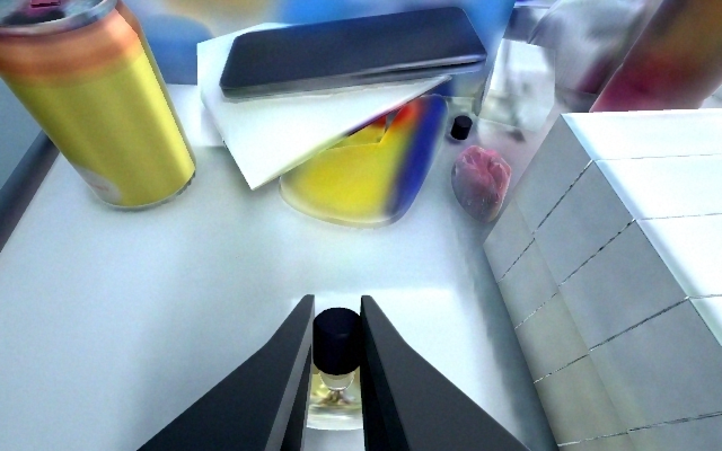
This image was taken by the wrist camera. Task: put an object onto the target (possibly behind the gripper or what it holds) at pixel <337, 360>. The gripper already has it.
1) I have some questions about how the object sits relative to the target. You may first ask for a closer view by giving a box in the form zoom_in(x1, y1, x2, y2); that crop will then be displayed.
zoom_in(280, 310, 400, 430)
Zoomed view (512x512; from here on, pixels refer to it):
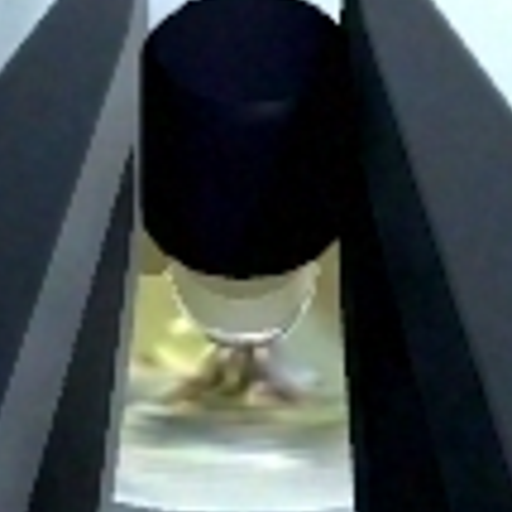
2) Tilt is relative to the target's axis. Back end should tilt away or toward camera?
toward
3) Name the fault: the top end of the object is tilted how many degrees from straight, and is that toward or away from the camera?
33 degrees away from the camera
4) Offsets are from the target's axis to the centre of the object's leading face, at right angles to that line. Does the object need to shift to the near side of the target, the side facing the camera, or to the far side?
far
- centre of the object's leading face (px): x=244, y=207
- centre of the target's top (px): x=244, y=217
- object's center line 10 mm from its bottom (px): x=248, y=91
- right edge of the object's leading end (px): x=349, y=207
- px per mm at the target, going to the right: 13.4
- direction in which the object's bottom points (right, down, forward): [-0.05, 0.93, 0.36]
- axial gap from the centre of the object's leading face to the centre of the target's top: 5.1 mm
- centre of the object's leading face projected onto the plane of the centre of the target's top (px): x=244, y=227
